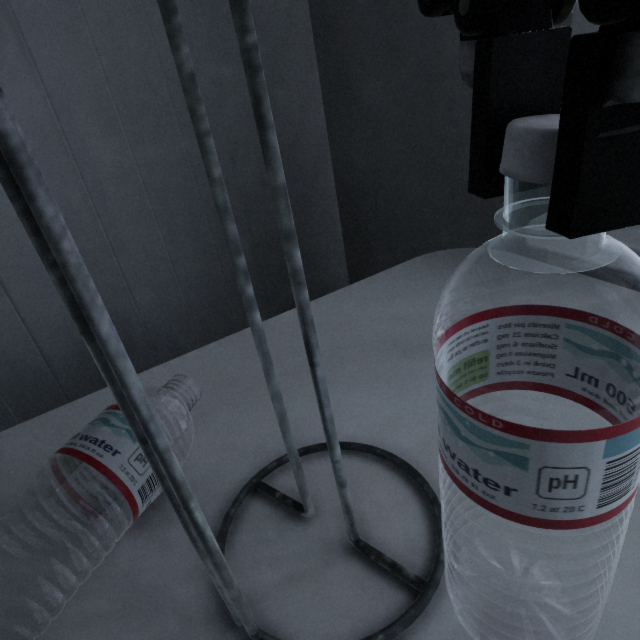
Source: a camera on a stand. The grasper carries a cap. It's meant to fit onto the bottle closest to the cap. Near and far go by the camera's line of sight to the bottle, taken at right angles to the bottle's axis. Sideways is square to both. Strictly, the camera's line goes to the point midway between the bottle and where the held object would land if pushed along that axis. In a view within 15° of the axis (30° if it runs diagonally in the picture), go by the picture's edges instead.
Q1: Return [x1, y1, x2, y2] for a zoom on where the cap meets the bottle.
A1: [380, 40, 640, 300]
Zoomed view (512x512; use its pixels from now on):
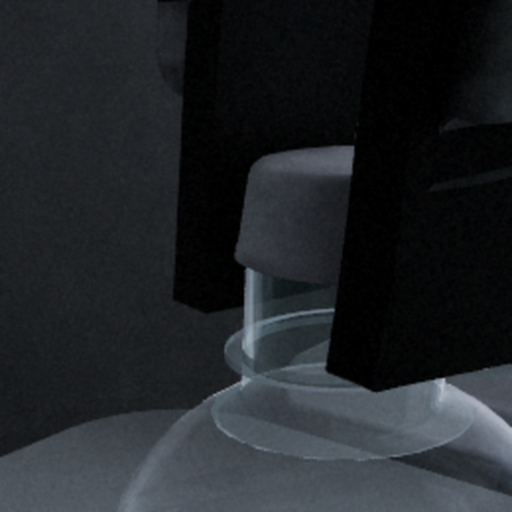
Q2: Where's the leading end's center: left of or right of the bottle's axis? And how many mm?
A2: 0 mm
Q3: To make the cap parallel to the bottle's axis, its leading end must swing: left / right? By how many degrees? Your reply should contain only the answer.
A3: Right, 5.7°
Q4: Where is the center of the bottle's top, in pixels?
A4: (342, 340)
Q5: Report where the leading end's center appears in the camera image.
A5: (354, 258)
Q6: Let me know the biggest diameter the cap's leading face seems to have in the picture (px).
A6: 251 px
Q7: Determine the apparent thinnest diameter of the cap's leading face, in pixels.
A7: 52 px
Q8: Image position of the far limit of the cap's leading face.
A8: (356, 234)
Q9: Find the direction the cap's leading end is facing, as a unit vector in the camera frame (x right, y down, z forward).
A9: [0.05, 0.86, 0.51]
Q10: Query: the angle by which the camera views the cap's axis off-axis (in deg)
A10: 77.5°
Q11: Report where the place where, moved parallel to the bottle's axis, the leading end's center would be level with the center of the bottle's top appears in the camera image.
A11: (346, 340)
